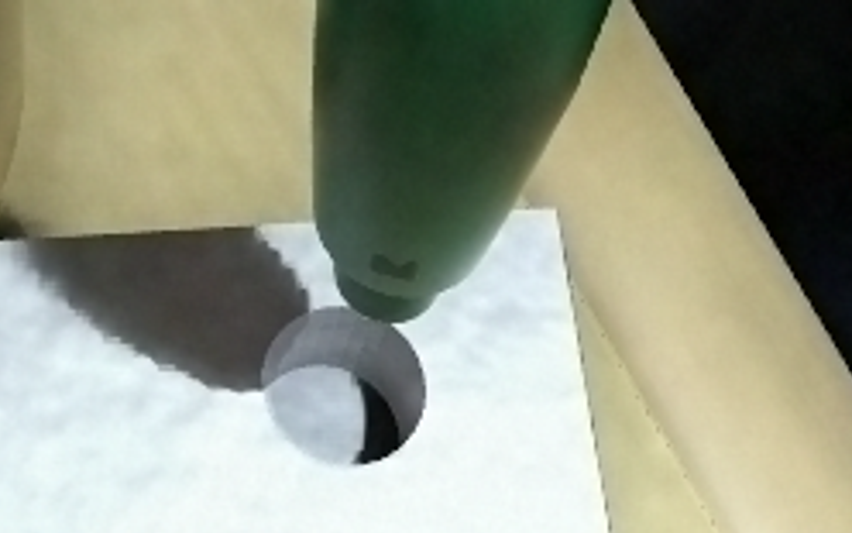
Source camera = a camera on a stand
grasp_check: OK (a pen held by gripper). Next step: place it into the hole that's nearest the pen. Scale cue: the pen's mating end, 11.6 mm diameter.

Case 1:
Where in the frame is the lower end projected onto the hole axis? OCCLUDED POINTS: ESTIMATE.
(386, 275)

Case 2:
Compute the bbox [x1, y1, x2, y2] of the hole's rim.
[262, 306, 425, 465]

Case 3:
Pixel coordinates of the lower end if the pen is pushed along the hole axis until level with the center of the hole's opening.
(344, 390)

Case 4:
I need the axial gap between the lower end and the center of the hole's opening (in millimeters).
21.1

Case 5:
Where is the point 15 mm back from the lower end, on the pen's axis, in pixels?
(415, 168)

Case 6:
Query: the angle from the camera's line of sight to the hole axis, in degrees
21

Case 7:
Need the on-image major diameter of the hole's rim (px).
168

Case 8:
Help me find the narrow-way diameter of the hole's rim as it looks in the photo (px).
155

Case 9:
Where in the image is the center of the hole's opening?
(344, 385)

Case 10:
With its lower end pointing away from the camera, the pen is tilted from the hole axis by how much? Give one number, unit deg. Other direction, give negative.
-1
